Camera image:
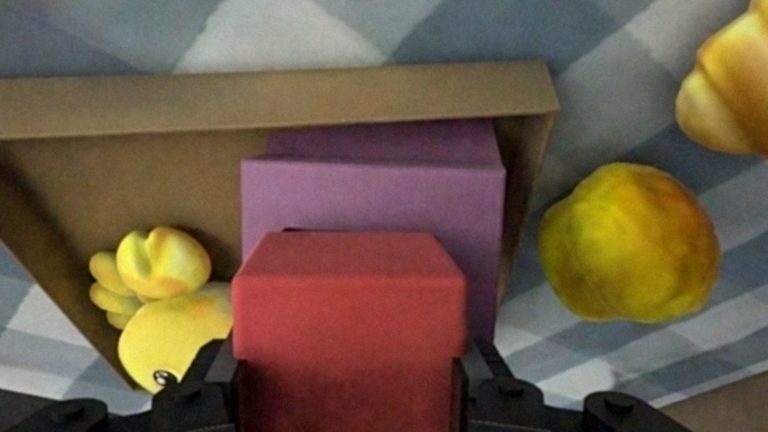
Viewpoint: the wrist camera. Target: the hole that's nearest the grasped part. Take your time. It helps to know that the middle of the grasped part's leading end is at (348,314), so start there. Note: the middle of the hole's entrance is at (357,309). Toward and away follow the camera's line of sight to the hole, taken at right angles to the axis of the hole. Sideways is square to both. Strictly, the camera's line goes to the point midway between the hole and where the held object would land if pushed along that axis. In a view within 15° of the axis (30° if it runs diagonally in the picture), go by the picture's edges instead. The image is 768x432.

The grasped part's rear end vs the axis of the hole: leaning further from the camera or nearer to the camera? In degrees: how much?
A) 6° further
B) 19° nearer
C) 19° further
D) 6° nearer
D

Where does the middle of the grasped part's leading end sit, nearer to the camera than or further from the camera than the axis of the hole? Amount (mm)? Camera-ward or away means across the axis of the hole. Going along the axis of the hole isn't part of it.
3.6 mm nearer

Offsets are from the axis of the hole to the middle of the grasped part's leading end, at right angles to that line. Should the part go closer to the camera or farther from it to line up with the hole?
Farther

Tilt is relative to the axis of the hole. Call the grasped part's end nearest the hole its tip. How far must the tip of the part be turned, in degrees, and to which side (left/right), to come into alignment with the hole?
10 degrees, right
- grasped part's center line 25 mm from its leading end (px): (349,347)
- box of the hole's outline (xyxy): [280, 226, 439, 390]
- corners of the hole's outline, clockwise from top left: (280,226), (439,235), (432,390), (281,376)
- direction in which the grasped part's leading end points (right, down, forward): [-0.07, -0.18, 0.98]
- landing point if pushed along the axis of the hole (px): (357,297)
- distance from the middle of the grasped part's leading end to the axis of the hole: 4.0 mm
